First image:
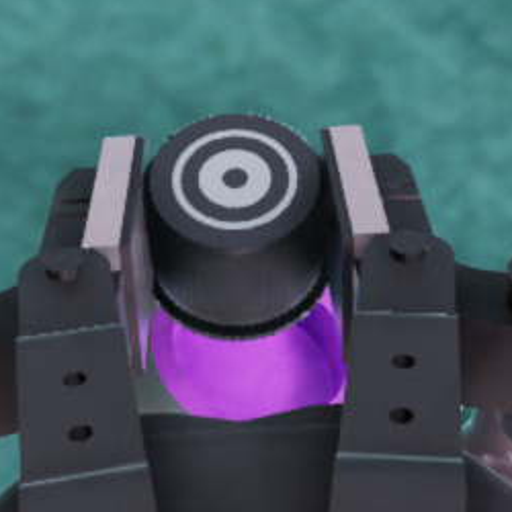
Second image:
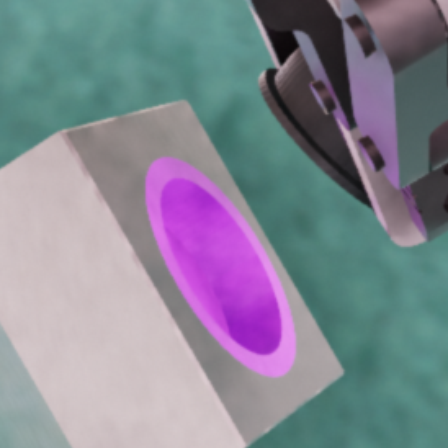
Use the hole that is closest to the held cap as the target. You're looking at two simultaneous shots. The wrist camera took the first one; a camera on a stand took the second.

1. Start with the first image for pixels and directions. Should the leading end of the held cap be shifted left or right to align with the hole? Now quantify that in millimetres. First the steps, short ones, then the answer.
Leading end at x=238, y=258, hole at x=261, y=346
Gap along the axis ≈ 24.7 mm
Pushed straight in, it lands at x=211, y=343
Its miss has a component of 48.5 px left
Scale that way ≈ 5.51 px/mm
Offset = 48.5 / 5.51 = 8.8 mm
Answer: 8.8 mm right
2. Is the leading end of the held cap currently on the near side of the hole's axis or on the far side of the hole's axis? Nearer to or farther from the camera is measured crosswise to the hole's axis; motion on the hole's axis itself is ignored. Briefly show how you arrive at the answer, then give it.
The first image: leading end at x=238, y=258, hole at x=261, y=346
The second image: leading end at x=330, y=144, hole at x=222, y=265
Let g be the gap along the axis, d the offset away from the first image's camera, and s the offset to the right in the first image
s ≈ -8.8 mm
In the first image it looks 12.1 mm out along the axis: 0.6 g + 0.8 d + 0.03 s = 12.1
In the second image it looks 24.8 mm out along the axis: 0.93 g + 0.22 d - 0.3 s = 24.8
Solving: g = 24.5 mm, d = -2.9 mm
Answer: Near side
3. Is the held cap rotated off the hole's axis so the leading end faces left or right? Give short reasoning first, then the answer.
Leading end at x=238, y=258
20 mm back along its center line: x=235, y=186
If it were straight, that would be at x=263, y=178
The difference has a component of 24.0 px left
At about 6.49 px/mm, that's 24.0 / 6.49 = 3.7 mm
Its rear end leans asin(3.7 / 20) = 11° that way, so its leading end points right
Answer: Right
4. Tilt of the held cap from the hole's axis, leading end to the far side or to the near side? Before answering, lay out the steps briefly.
Leading end at x=238, y=258
20 mm back along its center line: x=235, y=186
If it were straight, that would be at x=263, y=178
The difference has a component of 14.4 px to the near side
At about 4.66 px/mm, that's 14.4 / 4.66 = 3.1 mm
Its rear end leans asin(3.1 / 20) = 9° that way, so its leading end points to the far side
Answer: Far side
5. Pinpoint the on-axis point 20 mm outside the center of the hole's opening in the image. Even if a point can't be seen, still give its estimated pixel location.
x=286, y=279
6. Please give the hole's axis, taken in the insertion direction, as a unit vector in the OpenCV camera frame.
[-0.23, 0.67, 0.70]
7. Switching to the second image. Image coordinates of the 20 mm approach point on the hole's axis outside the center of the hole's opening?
x=322, y=206
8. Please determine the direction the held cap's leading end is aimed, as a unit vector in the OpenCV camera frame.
[-0.67, 0.67, 0.31]
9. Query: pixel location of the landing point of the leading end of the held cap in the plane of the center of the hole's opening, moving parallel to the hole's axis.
x=208, y=219
